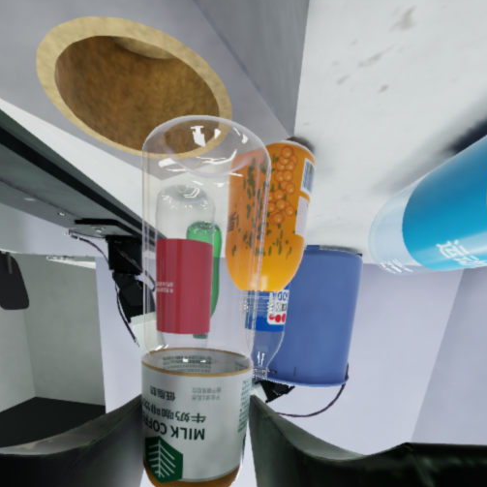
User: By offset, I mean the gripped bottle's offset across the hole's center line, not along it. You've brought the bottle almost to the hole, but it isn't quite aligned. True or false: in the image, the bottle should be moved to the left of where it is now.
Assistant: True
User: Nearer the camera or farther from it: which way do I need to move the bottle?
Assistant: Nearer the camera.
